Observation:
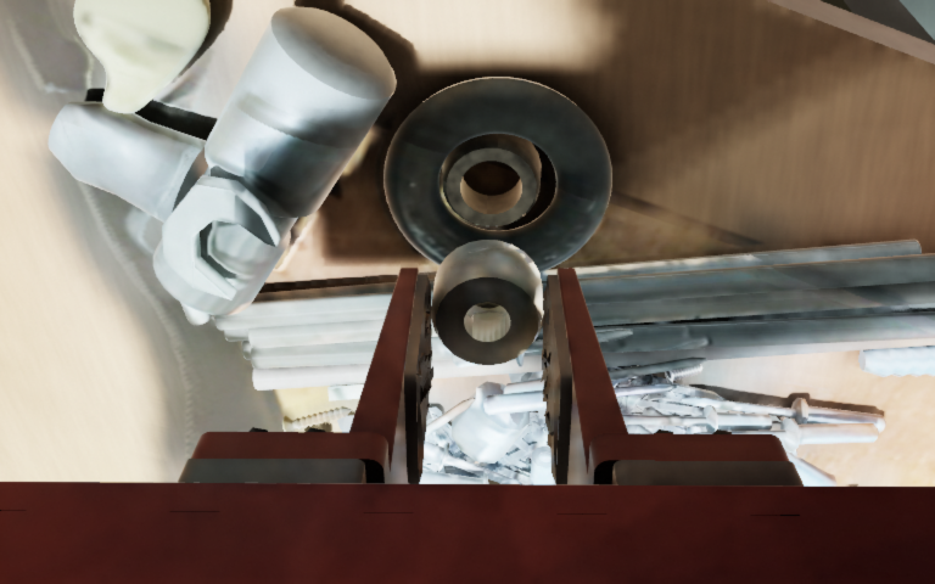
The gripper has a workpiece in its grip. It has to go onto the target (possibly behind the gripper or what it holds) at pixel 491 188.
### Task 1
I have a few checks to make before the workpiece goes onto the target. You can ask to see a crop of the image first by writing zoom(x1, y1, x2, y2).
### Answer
zoom(340, 90, 610, 360)
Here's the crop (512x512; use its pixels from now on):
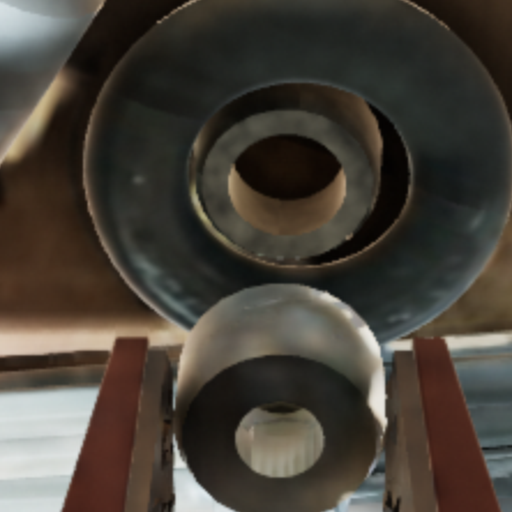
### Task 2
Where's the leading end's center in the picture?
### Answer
(281, 375)
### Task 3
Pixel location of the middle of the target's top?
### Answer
(286, 186)
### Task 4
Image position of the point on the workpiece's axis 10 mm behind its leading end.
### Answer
(280, 420)
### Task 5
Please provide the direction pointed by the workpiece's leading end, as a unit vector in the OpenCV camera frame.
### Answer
[0.03, -0.49, 0.87]
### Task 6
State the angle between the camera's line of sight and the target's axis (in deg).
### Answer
31
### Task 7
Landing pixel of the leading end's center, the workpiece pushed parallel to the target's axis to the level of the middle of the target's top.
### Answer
(284, 250)
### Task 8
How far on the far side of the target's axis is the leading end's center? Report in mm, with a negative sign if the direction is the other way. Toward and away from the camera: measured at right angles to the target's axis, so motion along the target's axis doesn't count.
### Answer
+9.0
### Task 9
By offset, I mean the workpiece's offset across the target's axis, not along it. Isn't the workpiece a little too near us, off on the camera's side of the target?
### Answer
No
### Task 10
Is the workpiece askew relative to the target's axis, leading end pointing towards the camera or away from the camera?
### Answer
away
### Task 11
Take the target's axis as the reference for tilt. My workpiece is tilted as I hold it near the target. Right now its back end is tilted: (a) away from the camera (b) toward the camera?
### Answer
b
